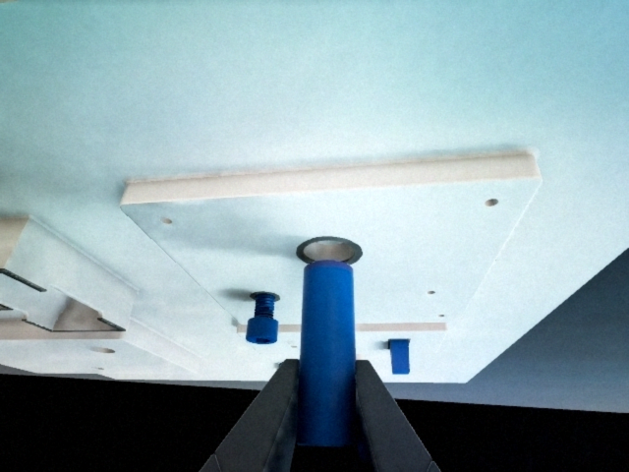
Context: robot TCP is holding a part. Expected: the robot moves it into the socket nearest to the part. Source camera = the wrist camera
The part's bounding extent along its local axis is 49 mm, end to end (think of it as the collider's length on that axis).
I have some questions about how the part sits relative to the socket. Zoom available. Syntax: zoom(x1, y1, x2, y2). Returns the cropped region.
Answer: zoom(180, 192, 460, 472)
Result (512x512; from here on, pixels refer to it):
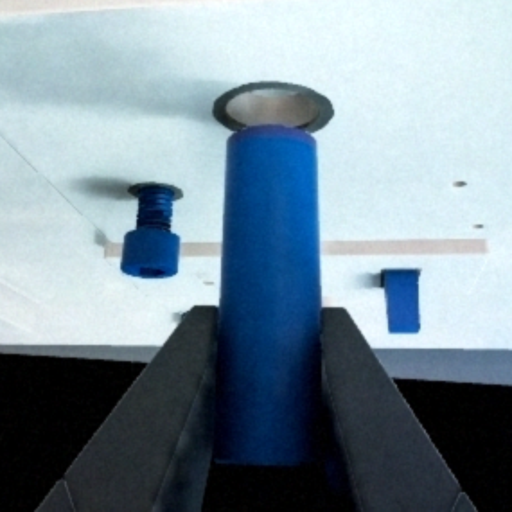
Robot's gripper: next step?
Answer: It's lined up and straight, so slide it straight in.
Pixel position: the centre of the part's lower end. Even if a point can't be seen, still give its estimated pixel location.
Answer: (271, 142)
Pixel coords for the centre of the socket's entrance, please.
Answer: (272, 112)
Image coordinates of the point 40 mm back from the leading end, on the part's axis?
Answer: (269, 391)
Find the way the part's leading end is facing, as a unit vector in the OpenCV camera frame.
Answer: [0.03, -0.88, 0.48]
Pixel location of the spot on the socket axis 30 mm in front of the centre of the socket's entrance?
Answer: (270, 280)
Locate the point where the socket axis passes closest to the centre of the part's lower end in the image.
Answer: (272, 142)
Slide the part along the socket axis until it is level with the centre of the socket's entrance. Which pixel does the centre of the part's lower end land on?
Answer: (272, 111)
